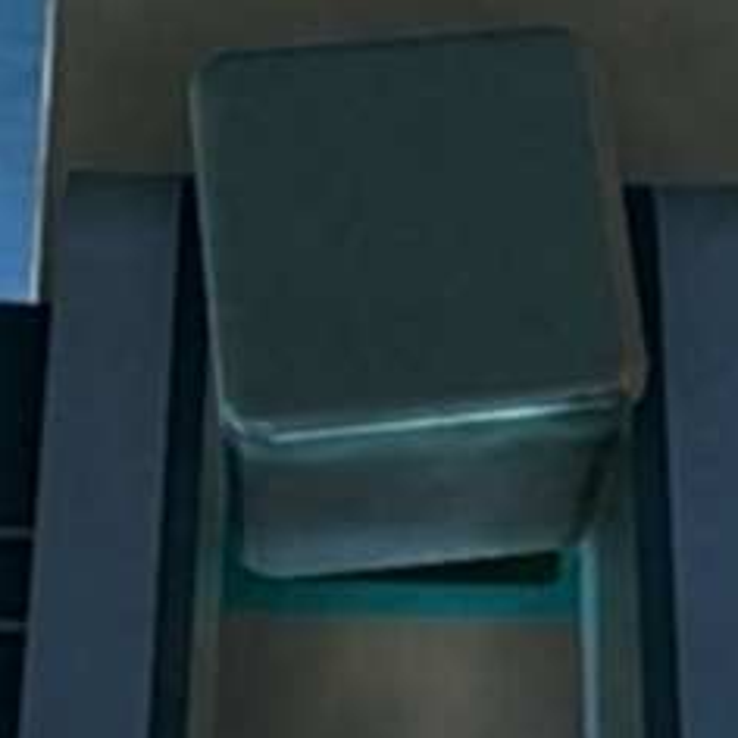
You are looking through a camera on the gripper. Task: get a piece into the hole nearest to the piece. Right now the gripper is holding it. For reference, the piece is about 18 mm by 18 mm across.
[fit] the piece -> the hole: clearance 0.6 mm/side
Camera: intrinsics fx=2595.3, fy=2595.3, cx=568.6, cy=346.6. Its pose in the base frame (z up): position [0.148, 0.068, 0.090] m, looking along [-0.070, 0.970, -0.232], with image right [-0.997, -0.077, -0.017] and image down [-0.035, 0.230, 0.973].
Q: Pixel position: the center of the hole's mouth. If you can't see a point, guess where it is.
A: (410, 414)
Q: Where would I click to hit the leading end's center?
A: (400, 397)
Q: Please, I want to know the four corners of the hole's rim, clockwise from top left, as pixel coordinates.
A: (245, 245), (581, 255), (578, 587), (232, 579)
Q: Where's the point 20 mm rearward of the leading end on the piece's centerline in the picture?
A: (414, 245)
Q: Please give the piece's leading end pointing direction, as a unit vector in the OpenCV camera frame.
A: [-0.09, 0.35, 0.93]
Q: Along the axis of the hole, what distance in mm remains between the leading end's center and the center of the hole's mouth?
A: Can't tell exactly when looking along the axis: about 5 to 21 mm. A side view would help.
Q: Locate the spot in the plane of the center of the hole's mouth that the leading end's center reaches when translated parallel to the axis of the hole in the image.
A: (397, 452)
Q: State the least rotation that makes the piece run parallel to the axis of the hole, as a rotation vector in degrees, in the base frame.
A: [-7, 0, 1]
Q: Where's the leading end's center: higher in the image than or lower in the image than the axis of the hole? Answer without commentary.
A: lower
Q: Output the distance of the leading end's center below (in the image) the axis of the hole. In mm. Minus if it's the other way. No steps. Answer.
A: 2.2
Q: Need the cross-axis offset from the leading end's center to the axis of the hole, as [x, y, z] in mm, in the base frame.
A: [-0.7, 0.0, -2.2]
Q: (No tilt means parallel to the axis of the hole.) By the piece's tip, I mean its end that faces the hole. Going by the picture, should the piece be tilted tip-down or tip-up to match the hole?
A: tip-up
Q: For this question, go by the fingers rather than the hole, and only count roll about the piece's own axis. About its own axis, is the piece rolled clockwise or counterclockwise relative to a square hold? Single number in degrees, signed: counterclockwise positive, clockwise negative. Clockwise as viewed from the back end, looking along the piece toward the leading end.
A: 7
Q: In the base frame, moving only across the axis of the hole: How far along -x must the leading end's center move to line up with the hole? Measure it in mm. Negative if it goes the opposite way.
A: 0.7
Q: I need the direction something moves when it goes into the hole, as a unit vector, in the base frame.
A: [0.00, 1.00, 0.00]
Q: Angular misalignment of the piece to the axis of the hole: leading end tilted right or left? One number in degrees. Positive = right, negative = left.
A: -1
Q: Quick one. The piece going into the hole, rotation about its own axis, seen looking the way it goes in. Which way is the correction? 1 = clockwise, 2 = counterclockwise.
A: 1
